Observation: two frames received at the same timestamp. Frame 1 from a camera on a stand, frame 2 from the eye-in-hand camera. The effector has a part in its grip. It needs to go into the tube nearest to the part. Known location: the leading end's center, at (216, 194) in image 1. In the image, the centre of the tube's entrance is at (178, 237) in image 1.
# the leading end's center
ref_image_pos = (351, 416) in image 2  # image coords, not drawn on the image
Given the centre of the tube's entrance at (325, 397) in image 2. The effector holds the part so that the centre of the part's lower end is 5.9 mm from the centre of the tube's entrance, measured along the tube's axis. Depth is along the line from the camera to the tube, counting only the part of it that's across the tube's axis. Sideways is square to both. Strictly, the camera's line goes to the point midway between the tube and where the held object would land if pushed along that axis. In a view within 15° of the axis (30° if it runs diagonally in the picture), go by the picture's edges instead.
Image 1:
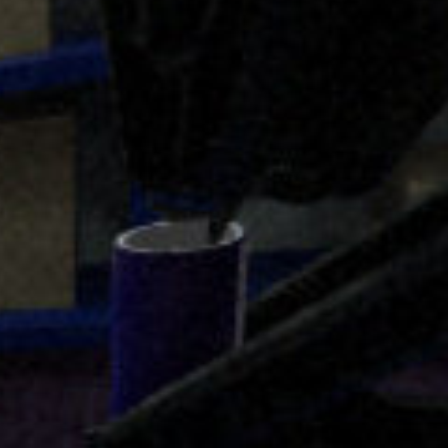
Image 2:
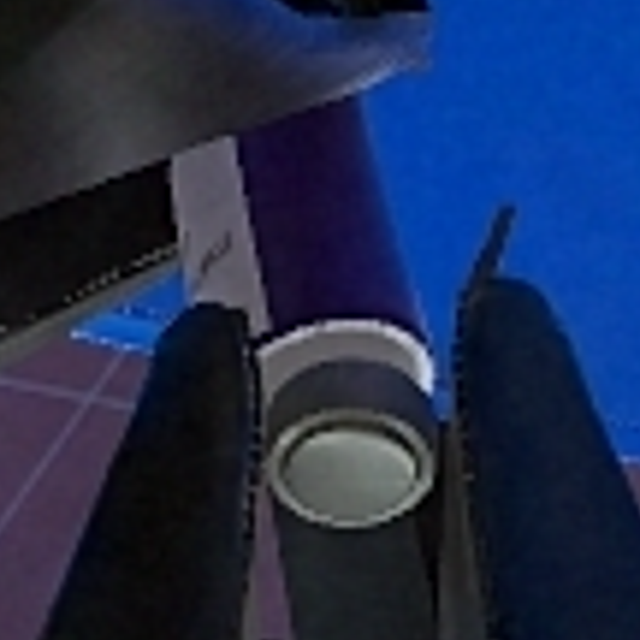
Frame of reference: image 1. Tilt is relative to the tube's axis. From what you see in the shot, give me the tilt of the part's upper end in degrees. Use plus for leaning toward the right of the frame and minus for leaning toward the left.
12°
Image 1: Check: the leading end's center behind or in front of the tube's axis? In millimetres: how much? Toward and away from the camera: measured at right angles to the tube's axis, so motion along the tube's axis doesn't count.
in front, 5.4 mm
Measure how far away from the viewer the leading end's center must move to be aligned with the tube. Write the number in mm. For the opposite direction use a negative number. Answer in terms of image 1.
5.4
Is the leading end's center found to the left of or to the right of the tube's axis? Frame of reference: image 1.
right
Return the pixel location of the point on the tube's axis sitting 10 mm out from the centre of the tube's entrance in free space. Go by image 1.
(182, 148)
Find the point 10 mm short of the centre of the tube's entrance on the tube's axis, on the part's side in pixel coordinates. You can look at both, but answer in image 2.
(360, 572)
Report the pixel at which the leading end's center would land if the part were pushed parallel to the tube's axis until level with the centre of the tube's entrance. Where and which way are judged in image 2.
(330, 318)
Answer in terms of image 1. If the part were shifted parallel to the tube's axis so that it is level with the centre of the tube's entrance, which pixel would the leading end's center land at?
(213, 248)
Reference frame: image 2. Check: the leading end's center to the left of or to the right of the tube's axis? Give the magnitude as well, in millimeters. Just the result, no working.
right, 1.1 mm
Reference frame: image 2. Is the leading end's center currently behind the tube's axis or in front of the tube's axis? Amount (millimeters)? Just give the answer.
in front, 6.2 mm
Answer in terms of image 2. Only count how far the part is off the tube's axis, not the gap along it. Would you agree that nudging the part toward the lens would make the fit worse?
Yes
